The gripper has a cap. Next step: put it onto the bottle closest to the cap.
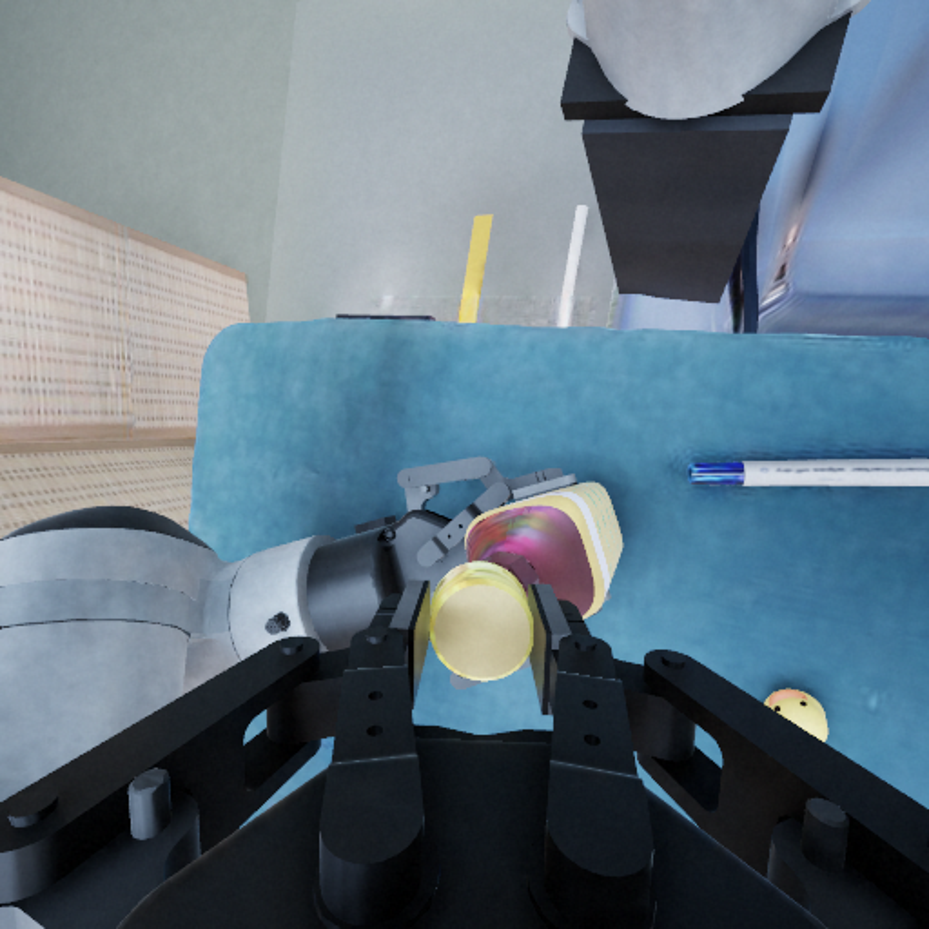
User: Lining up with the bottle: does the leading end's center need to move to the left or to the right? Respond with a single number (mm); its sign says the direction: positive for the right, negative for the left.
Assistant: -0.7
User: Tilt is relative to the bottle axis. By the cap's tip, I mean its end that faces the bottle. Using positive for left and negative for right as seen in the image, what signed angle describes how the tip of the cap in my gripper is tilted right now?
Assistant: 21°
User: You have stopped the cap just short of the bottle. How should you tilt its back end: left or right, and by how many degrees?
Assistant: Left, 21°
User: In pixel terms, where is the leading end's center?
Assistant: (479,608)
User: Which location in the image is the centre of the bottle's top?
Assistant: (492,596)
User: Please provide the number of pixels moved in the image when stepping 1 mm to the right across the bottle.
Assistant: 2.5
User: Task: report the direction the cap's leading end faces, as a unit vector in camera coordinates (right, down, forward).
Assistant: [0.02, 0.01, 1.00]
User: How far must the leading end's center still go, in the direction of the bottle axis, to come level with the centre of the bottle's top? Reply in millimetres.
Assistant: 16.1 mm
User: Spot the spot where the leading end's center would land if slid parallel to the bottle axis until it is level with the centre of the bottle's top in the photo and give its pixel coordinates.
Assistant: (494,596)
